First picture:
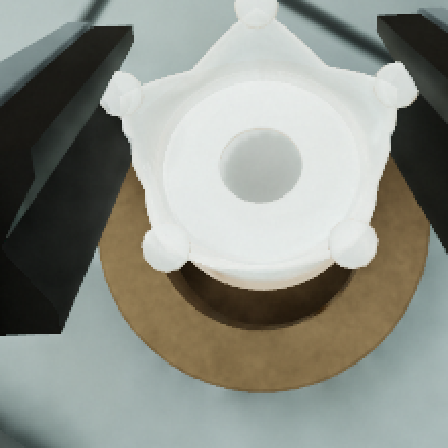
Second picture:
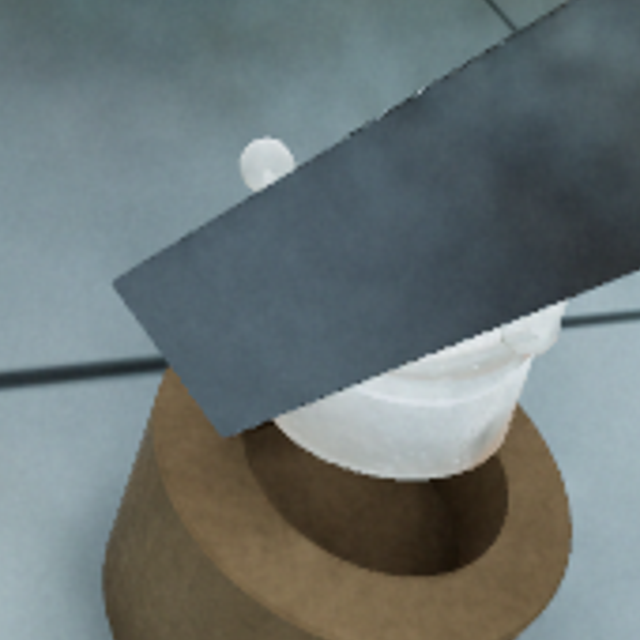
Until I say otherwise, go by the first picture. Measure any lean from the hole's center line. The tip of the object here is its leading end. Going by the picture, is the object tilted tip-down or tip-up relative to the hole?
tip-down

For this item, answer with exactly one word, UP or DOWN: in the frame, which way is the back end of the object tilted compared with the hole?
UP

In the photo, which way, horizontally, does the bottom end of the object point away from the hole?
Left

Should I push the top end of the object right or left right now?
Left

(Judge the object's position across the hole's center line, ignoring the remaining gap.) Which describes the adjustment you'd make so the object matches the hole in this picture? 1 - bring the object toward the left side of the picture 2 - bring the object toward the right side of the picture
1

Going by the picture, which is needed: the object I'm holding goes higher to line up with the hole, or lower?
lower
